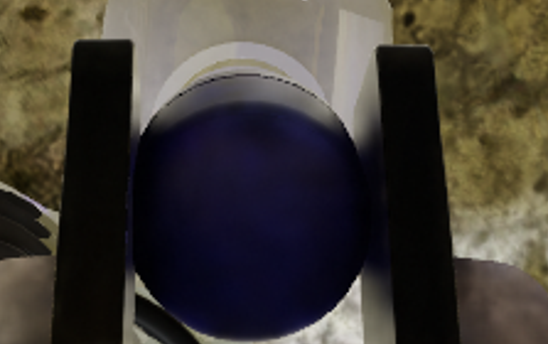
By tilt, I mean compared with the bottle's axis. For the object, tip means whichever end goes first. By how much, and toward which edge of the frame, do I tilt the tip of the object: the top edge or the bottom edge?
9° toward the bottom edge

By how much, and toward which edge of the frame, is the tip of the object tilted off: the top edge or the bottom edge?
9° toward the top edge

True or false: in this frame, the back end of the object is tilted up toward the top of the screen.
False
